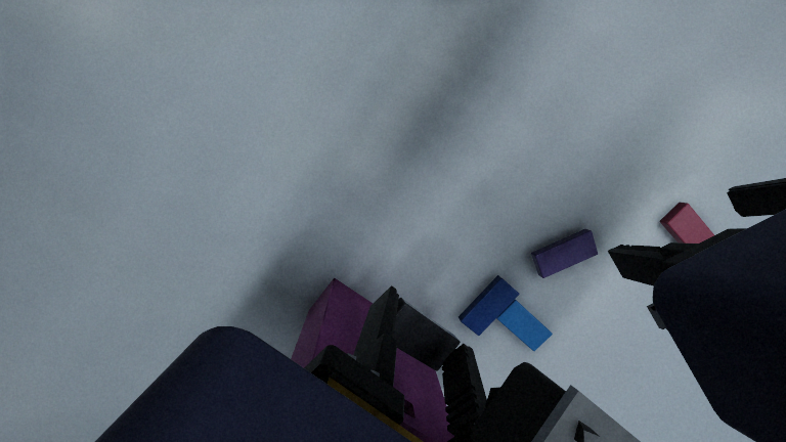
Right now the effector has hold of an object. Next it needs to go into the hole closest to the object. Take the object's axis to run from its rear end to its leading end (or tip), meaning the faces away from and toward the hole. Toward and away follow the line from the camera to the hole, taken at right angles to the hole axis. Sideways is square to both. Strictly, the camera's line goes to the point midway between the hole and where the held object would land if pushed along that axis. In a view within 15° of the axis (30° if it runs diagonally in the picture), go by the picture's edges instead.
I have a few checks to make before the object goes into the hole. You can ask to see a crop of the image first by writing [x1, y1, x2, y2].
[300, 250, 490, 440]
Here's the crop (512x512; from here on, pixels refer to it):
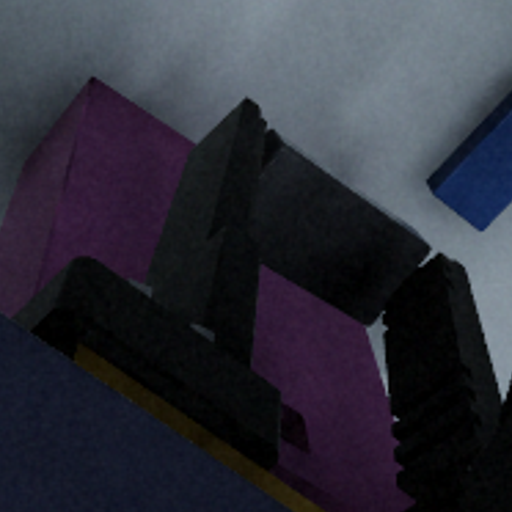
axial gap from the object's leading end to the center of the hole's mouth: 16.2 mm
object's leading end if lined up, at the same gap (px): (263, 303)
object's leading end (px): (287, 274)
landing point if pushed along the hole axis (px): (233, 338)

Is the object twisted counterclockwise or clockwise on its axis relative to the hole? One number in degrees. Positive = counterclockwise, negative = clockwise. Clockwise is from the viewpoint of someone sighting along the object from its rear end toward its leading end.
13
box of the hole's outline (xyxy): [91, 291, 311, 456]
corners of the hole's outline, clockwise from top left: (96, 291), (303, 415), (311, 456), (91, 326)

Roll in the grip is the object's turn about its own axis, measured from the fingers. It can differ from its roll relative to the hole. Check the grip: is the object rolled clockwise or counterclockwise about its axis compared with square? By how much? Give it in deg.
counterclockwise, 15°

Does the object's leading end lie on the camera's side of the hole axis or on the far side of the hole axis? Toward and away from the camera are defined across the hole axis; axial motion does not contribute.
far side

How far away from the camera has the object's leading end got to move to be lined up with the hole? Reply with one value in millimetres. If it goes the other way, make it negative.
-15.1
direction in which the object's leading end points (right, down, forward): [-0.64, 0.77, -0.04]
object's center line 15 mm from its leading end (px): (339, 209)

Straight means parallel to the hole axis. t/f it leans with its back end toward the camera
false
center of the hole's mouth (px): (204, 373)
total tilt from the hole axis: 9°
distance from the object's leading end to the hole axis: 15.1 mm
